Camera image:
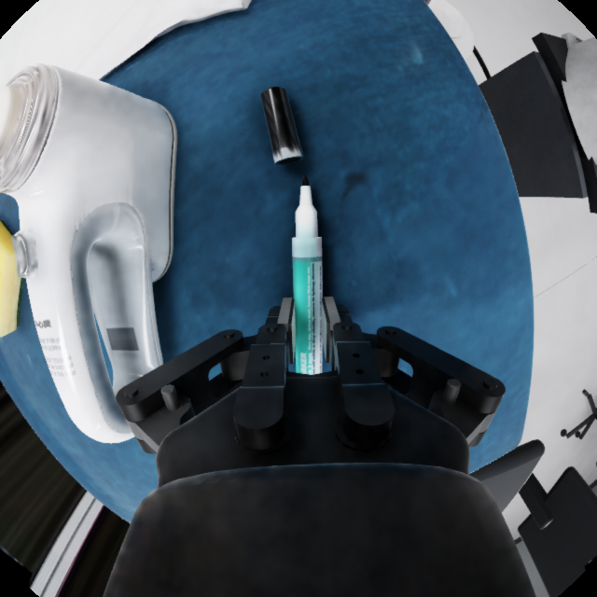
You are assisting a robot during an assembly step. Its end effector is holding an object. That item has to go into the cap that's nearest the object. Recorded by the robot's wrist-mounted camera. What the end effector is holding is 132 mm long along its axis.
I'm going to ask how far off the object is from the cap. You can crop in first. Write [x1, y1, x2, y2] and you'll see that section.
[250, 140, 350, 240]
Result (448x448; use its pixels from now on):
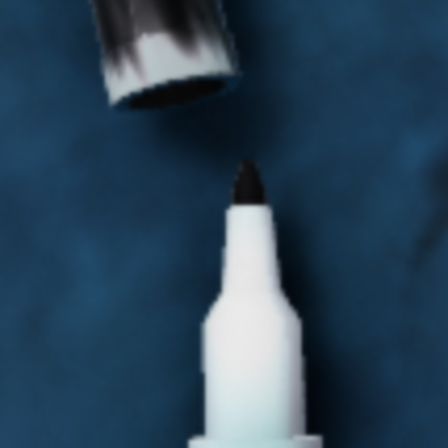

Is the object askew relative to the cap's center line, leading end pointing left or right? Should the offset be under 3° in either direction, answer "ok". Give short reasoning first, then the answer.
Leading end at x=248, y=161
30 mm back along its center line: x=254, y=404
If it were straight, that would be at x=300, y=399
The difference has a component of 46.2 px left
At about 8.27 px/mm, that's 46.2 / 8.27 = 5.6 mm
Its tail end leans asin(5.6 / 30) = 11° that way, so its leading end points right
Answer: Right

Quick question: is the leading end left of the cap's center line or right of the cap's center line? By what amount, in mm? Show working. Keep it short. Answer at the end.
Leading end at x=248, y=161, cap at x=176, y=94
Gap along the axis ≈ 10.1 mm
Pushed straight in, it lands at x=230, y=83
Its miss has a component of 54.5 px right
Scale that way ≈ 8.32 px/mm
Offset = 54.5 / 8.32 = 6.6 mm
Answer: 6.6 mm right
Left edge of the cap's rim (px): x=126, y=105
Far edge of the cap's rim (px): x=180, y=104
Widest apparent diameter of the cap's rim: 103 px
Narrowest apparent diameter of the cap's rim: 21 px
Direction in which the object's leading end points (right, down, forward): [-0.03, -0.97, -0.25]
